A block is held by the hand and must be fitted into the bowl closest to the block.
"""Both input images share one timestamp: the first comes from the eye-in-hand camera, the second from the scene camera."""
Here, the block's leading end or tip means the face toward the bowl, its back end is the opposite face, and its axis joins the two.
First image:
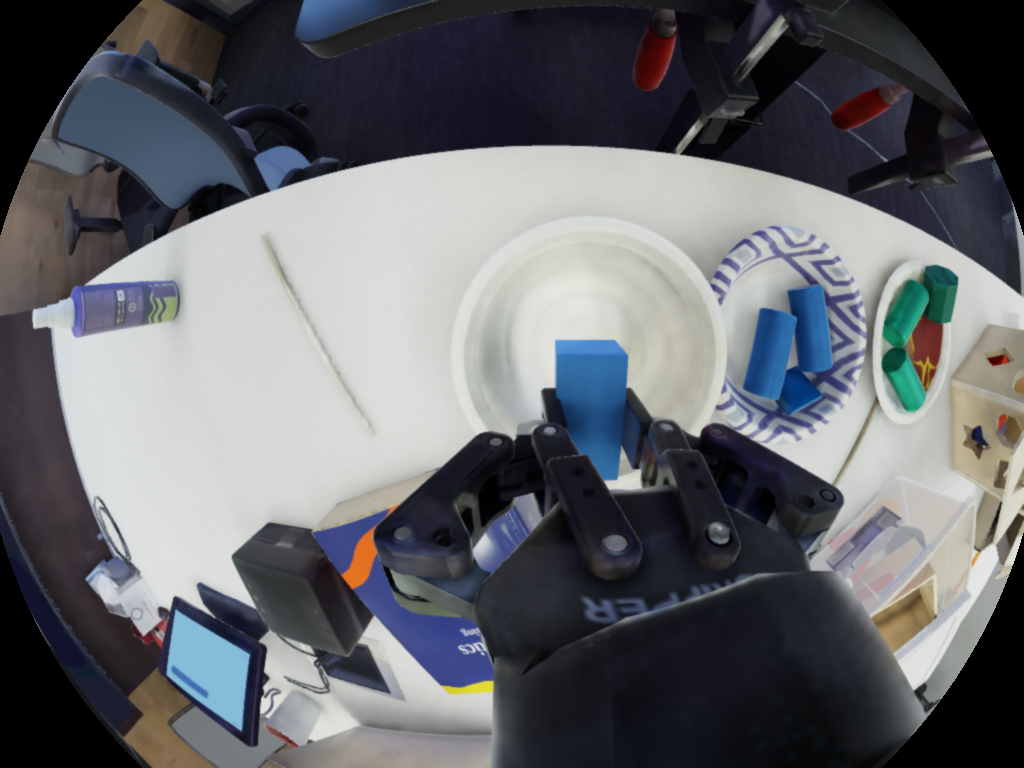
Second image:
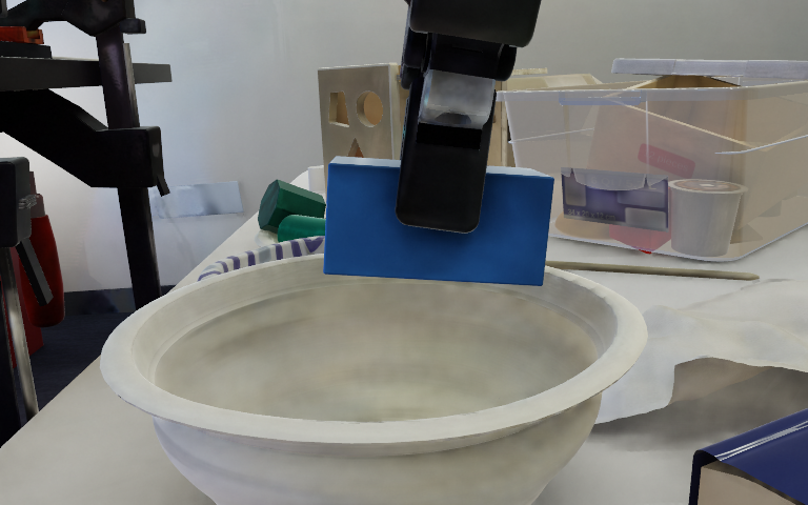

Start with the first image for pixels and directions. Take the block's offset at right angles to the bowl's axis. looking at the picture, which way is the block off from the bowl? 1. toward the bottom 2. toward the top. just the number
1
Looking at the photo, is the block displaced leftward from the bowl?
Yes
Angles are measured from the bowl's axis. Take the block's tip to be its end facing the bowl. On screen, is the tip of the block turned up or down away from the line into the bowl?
up
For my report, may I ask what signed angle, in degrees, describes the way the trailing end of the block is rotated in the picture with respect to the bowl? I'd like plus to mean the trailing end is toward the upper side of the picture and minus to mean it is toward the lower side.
-6.2°
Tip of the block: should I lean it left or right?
Right.
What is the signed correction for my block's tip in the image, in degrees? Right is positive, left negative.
2.6°
